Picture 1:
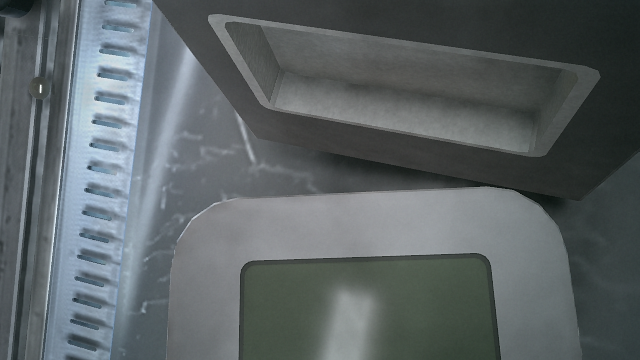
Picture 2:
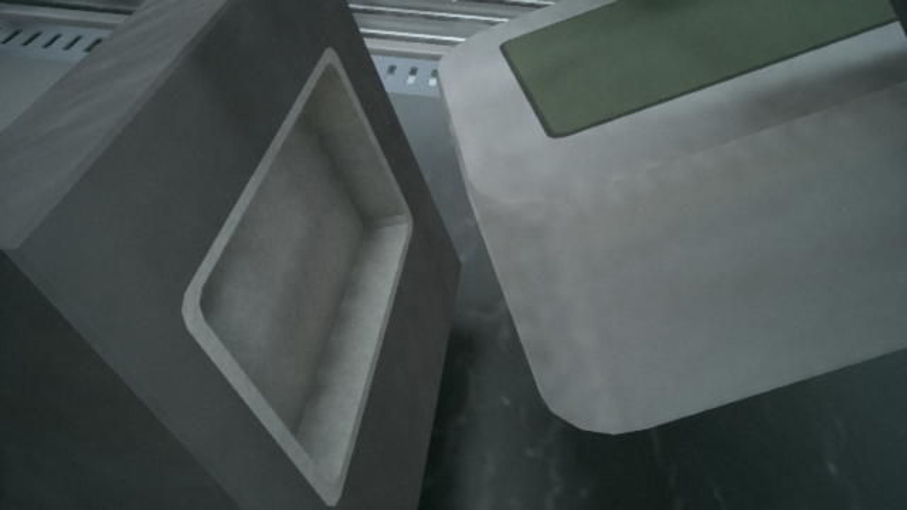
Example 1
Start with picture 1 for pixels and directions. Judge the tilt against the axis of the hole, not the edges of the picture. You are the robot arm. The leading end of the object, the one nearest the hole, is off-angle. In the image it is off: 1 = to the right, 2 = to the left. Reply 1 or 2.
2

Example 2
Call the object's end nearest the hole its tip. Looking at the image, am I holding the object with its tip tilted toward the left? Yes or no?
Yes

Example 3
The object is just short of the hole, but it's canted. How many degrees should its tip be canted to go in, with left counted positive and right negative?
-16°
